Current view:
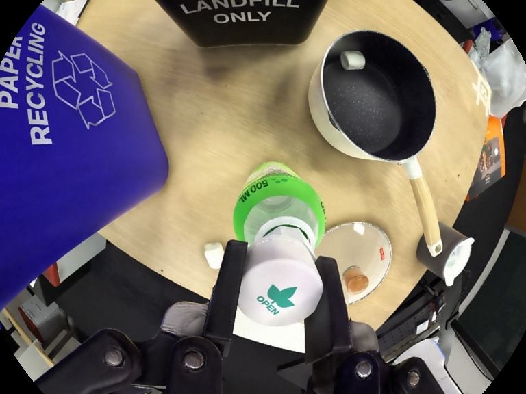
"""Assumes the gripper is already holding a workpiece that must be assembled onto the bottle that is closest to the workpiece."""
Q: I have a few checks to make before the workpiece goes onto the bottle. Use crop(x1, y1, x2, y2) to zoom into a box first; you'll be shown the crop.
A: crop(200, 200, 340, 340)
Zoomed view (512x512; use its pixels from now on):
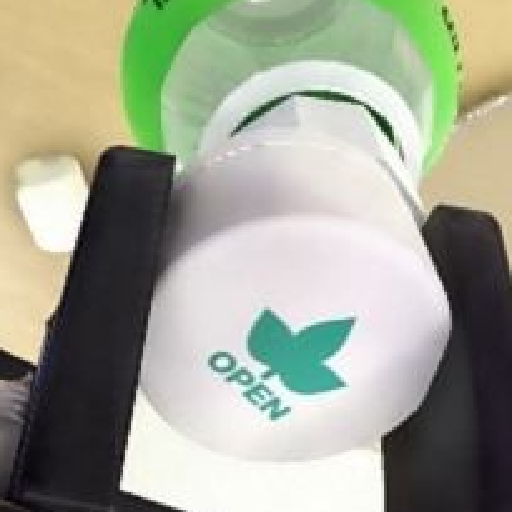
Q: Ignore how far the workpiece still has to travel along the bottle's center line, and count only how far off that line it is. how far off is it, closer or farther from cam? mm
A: closer, 1.8 mm
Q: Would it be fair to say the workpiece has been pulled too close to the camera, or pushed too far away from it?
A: pulled
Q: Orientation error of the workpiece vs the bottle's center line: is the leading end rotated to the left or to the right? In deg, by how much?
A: left, 1°
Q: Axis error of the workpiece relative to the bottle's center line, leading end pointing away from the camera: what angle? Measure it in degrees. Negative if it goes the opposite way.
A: 3
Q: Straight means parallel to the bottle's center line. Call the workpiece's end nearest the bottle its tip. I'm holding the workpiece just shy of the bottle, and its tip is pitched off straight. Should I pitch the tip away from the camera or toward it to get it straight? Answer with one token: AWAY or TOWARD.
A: TOWARD
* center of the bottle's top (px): (324, 240)
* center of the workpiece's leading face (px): (279, 247)
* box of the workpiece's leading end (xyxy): [149, 126, 407, 349]
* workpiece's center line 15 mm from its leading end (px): (289, 322)
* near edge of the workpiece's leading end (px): (261, 128)
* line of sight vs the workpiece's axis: 30°
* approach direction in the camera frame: [0.01, -0.22, 0.97]
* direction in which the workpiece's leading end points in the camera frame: [0.00, -0.17, 0.99]
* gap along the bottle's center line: 2.9 mm
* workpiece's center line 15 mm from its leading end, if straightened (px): (286, 329)
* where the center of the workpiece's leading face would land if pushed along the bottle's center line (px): (278, 234)
